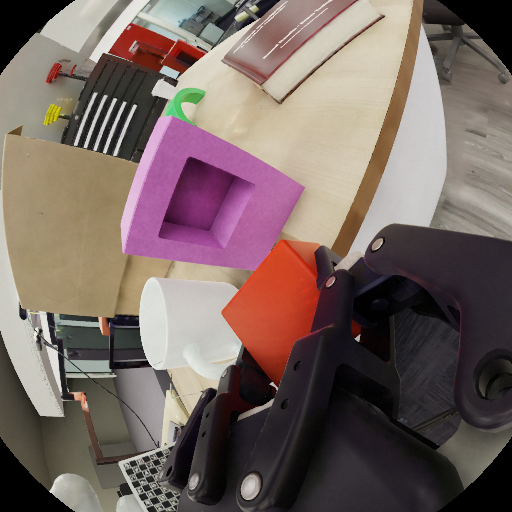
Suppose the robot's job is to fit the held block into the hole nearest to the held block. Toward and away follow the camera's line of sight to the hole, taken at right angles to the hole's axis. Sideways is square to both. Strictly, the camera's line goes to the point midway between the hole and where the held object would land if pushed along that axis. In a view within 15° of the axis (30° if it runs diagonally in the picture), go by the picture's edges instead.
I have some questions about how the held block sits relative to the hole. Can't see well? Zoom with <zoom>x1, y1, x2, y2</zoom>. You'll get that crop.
<zoom>130, 70, 400, 340</zoom>
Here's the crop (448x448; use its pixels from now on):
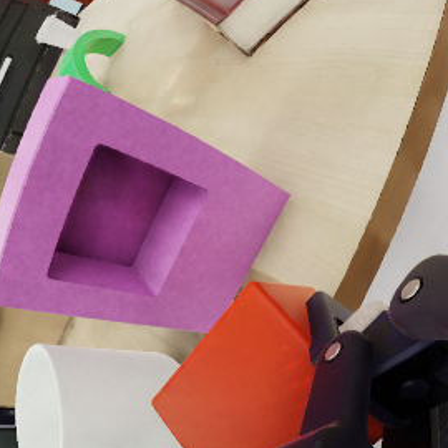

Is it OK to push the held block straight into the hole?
Not yet. Tilt the held block's tail end 4° toward the top of the picture and 18° toward the viewer, pivoting on its leading end. Shift the held block 25 mm toward the viewer. Then push it straight in.

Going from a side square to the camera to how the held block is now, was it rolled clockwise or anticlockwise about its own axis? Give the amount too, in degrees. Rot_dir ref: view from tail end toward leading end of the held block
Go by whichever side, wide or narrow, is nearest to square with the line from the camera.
Anticlockwise, 25°
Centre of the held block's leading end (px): (237, 338)
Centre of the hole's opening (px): (129, 230)
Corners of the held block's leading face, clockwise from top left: (248, 275), (311, 284), (230, 374), (146, 400)
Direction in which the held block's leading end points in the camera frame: [-0.60, -0.70, 0.39]
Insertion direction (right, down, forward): [-0.54, -0.53, 0.66]
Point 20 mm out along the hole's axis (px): (150, 250)
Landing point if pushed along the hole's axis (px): (163, 264)
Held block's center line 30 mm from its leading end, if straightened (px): (296, 397)
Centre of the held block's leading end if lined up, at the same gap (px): (202, 302)
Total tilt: 18°
